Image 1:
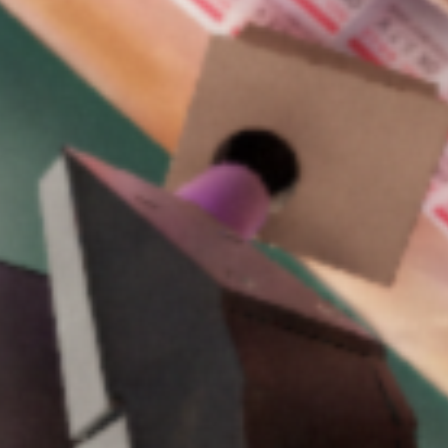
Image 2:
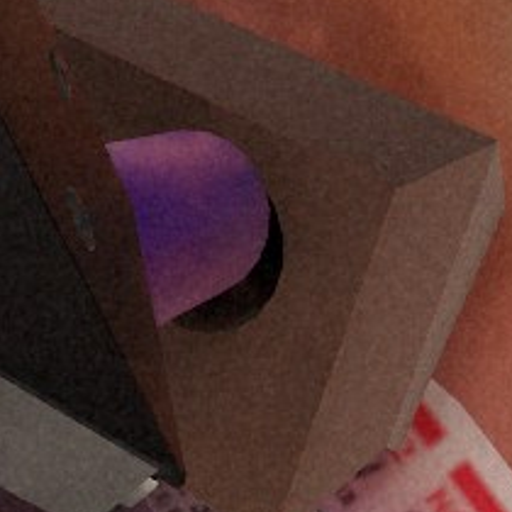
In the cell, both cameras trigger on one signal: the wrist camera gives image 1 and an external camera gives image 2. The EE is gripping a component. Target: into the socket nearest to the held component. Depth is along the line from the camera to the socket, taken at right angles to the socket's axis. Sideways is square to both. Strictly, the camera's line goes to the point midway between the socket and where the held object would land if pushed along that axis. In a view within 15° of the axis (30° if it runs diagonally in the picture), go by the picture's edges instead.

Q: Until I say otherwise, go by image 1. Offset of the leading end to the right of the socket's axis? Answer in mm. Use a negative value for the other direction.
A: -4.0
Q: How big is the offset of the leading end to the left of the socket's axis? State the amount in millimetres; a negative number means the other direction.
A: +4.0
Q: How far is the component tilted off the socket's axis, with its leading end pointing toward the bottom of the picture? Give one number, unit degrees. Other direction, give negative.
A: -5
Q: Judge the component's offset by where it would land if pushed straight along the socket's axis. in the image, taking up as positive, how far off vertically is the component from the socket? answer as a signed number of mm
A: -5.5 mm
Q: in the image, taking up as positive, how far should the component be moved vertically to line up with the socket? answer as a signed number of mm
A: +5.5 mm
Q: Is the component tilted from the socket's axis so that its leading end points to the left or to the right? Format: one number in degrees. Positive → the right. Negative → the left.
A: +9
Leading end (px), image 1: (232, 200)
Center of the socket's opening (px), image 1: (253, 172)
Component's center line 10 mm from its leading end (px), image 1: (219, 211)
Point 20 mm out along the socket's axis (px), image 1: (244, 184)
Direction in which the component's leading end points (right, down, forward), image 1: [0.39, -0.19, 0.90]
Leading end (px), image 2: (193, 212)
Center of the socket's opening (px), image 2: (199, 239)
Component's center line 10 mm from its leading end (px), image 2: (159, 224)
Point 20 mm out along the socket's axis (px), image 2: (103, 279)
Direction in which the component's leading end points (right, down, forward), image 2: [0.33, 0.04, 0.94]
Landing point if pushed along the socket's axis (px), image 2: (231, 197)
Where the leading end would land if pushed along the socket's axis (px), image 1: (237, 193)
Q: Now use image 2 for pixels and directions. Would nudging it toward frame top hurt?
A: Yes
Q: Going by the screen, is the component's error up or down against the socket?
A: The error is up on the screen.
